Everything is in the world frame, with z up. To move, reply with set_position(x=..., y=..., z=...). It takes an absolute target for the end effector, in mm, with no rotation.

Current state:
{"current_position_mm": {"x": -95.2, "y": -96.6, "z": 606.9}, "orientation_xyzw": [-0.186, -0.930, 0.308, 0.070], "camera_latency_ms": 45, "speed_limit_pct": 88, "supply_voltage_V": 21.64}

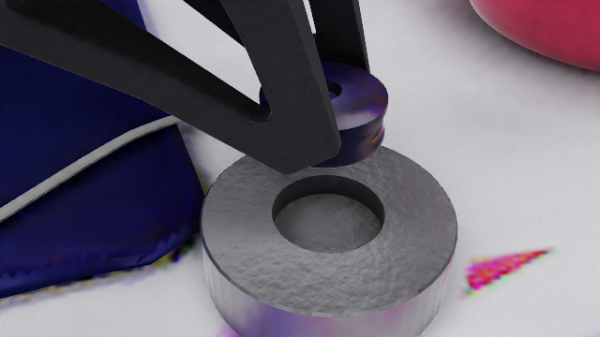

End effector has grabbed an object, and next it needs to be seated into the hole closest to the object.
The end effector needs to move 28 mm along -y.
set_position(x=-95.2, y=-124.6, z=606.9)
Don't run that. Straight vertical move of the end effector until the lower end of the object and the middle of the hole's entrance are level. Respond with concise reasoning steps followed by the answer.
Now at {"x": -95.2, "y": -96.6, "z": 606.9}
Move by {"x": 0.0, "y": 0.0, "z": -25.5}
x: -95.2 + 0.0 = -95.2
y: -96.6 + 0.0 = -96.6
z: 606.9 - 25.5 = 581.4
Answer: set_position(x=-95.2, y=-96.6, z=581.4)
